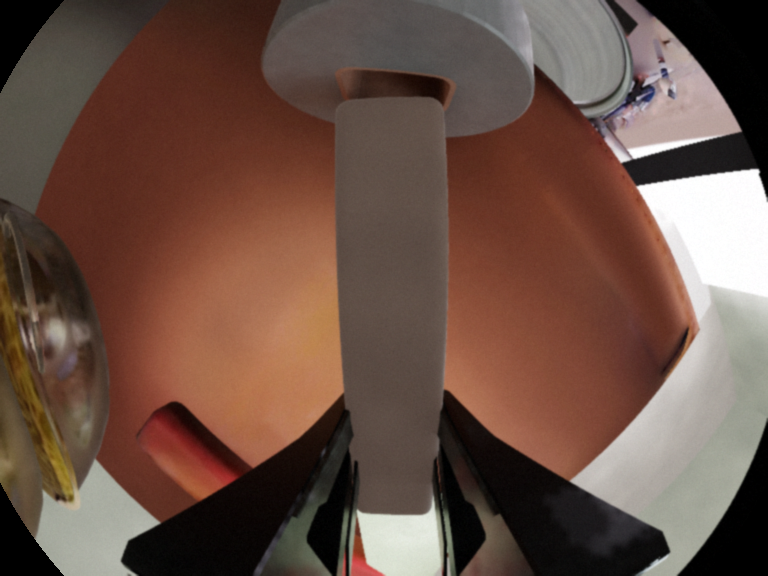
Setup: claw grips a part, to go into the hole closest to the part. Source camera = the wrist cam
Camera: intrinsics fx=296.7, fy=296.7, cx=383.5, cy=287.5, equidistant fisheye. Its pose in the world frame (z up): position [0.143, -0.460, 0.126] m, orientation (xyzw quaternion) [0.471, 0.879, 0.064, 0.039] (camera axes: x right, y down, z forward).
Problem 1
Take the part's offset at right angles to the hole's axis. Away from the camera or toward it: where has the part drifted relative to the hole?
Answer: Toward it
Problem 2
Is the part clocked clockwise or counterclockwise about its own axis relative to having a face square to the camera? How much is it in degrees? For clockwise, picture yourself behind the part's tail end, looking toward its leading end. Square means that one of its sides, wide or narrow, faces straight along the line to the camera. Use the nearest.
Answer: Counterclockwise, 2°
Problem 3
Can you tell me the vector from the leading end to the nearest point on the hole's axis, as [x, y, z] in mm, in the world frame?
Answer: [-0.3, 0.7, -2.0]
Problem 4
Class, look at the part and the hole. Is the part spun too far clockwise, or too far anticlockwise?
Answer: anticlockwise
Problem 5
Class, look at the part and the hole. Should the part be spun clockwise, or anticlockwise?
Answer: clockwise
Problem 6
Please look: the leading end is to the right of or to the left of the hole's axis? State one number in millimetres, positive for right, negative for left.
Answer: -0.8
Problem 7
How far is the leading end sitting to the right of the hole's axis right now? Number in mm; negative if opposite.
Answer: -0.8
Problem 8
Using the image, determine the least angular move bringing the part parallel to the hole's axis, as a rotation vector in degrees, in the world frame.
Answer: [0, -1, -8]
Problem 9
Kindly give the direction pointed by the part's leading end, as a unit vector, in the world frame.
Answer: [-0.82, -0.57, 0.02]
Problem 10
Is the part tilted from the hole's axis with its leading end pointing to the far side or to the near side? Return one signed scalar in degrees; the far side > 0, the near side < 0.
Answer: -1
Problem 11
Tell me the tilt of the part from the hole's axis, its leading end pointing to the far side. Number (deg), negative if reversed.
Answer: -1
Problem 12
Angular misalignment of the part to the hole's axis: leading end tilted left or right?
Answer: Left
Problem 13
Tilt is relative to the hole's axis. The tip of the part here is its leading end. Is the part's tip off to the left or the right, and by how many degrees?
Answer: The left, 8°
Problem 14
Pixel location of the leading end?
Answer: (389, 107)
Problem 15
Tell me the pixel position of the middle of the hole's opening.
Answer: (395, 90)
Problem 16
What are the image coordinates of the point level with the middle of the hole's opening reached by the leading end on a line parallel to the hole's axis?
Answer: (392, 87)
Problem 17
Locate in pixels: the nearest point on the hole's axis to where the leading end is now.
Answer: (392, 110)
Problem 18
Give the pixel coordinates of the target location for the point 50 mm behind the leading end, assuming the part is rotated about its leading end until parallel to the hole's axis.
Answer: (366, 284)
